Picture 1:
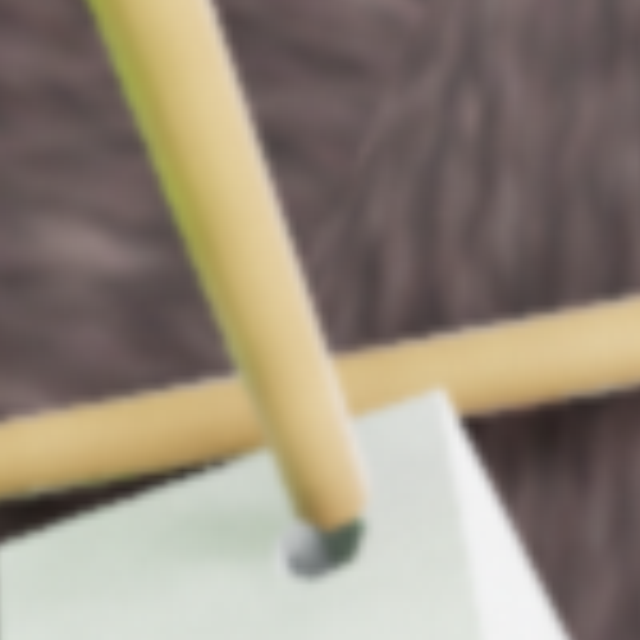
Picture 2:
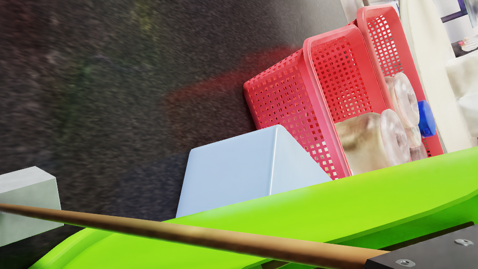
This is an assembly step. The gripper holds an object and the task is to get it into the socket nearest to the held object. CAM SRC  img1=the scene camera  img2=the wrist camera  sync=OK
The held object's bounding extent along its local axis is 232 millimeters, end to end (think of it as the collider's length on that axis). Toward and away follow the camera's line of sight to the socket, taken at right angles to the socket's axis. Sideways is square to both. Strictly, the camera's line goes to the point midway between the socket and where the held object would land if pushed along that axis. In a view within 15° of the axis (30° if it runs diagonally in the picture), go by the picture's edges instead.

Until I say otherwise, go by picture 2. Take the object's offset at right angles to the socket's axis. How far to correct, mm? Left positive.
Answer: -1 mm
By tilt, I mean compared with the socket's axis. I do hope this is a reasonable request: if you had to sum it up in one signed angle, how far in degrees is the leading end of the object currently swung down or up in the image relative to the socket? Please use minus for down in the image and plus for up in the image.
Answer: -8°
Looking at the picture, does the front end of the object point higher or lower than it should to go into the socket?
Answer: lower
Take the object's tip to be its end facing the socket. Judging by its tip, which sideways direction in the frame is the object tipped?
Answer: Left
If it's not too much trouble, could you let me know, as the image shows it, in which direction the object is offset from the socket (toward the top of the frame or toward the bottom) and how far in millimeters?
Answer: Toward the top of the frame, 1 mm
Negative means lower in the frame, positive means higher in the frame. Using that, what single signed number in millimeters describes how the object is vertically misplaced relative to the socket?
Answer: +1 mm
